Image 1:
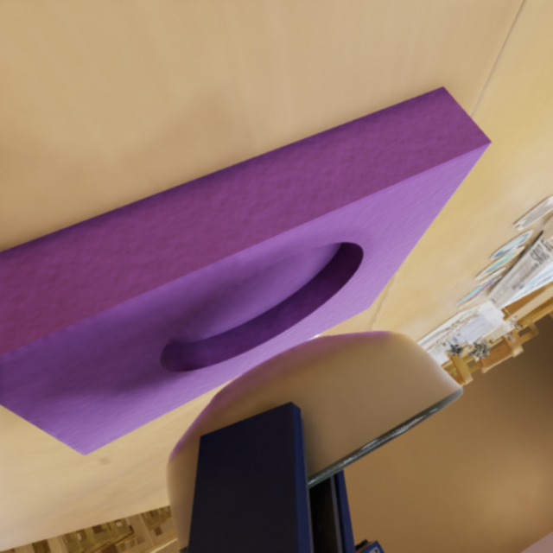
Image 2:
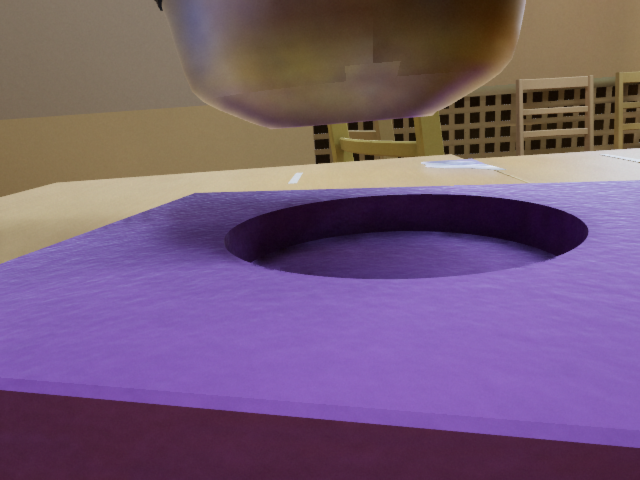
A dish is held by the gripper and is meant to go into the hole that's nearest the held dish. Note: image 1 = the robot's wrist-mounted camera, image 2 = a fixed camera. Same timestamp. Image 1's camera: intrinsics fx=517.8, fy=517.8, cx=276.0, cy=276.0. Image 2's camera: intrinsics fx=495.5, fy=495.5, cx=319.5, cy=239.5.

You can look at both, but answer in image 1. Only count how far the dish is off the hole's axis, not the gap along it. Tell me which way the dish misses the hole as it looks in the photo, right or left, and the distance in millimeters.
Left, 8.3 millimeters
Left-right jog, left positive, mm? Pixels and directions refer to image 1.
-8.3 mm
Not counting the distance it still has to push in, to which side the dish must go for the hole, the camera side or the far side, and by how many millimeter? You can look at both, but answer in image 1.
To the far side, 21.4 mm.
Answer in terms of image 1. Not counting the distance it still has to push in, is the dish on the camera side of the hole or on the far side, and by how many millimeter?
On the camera side, 21.4 mm.
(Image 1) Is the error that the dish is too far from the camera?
No
